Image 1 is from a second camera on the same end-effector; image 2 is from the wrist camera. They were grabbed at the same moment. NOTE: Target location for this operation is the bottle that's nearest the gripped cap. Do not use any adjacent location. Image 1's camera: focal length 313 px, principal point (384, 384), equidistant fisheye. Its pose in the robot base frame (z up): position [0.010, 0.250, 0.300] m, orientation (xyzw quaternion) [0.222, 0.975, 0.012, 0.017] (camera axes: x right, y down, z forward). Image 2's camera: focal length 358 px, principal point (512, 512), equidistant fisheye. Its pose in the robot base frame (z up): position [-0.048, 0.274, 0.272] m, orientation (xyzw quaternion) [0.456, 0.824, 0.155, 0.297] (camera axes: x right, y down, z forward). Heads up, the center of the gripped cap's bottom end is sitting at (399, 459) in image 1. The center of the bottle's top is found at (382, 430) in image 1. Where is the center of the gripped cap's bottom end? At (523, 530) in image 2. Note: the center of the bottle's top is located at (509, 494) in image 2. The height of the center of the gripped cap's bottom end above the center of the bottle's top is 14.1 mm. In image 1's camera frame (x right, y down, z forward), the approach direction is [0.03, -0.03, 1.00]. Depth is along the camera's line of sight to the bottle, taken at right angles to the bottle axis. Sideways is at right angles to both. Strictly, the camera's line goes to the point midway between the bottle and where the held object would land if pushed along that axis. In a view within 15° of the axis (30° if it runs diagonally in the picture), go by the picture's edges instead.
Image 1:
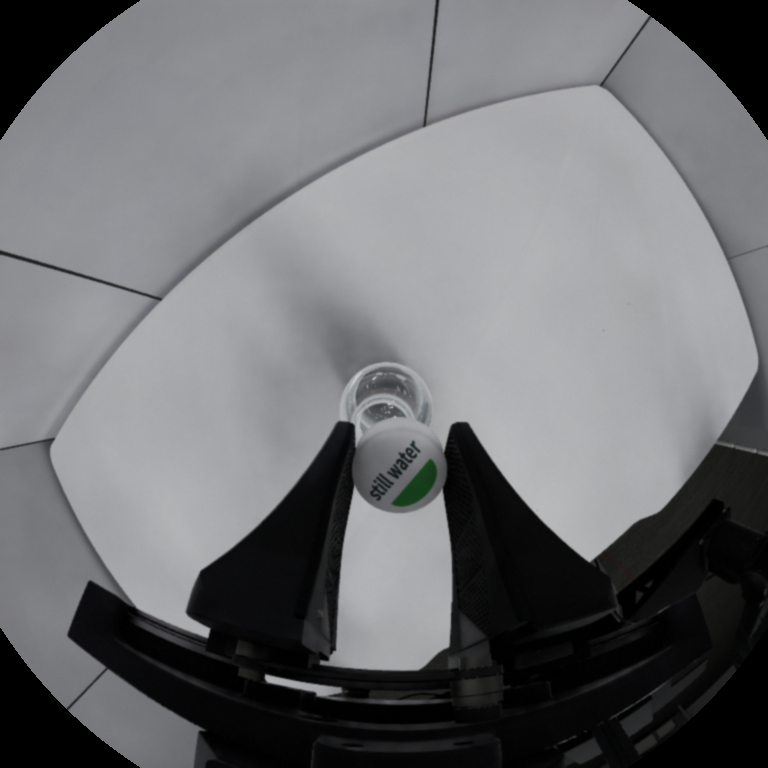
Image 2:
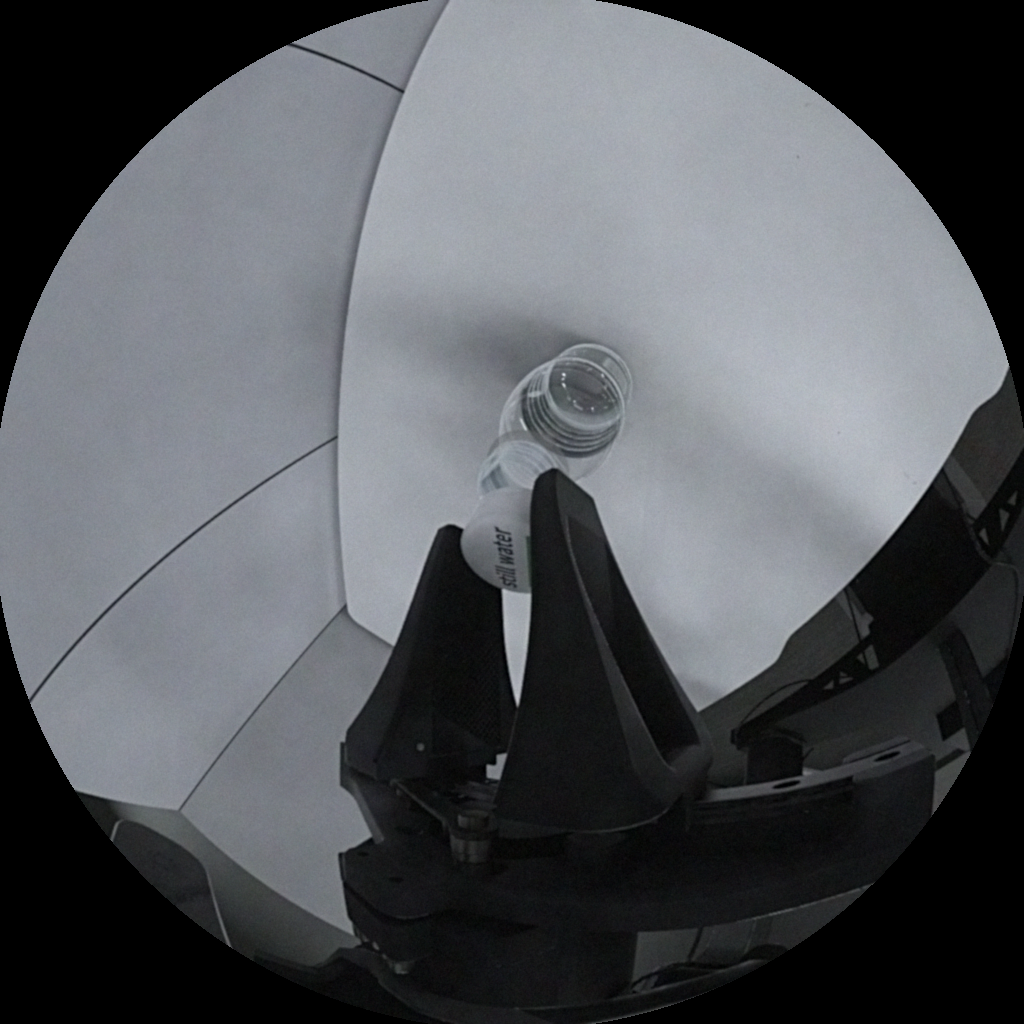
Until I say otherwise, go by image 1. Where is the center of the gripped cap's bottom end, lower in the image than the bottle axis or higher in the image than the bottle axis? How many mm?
7.8 mm lower
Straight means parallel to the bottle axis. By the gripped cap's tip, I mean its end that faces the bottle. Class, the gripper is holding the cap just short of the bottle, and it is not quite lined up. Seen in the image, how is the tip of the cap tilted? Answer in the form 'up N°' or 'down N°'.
up 8°
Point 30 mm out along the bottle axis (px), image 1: (379, 448)
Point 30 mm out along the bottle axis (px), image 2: (469, 549)
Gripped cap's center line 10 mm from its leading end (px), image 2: (514, 554)
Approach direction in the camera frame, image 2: [0.35, -0.53, 0.78]
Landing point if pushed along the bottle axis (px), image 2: (537, 505)
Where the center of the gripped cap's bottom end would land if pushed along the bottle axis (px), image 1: (398, 450)
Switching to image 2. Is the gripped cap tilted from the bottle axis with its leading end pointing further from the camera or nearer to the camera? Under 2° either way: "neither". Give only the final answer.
Nearer
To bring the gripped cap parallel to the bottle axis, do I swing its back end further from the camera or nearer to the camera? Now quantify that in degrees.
4° nearer
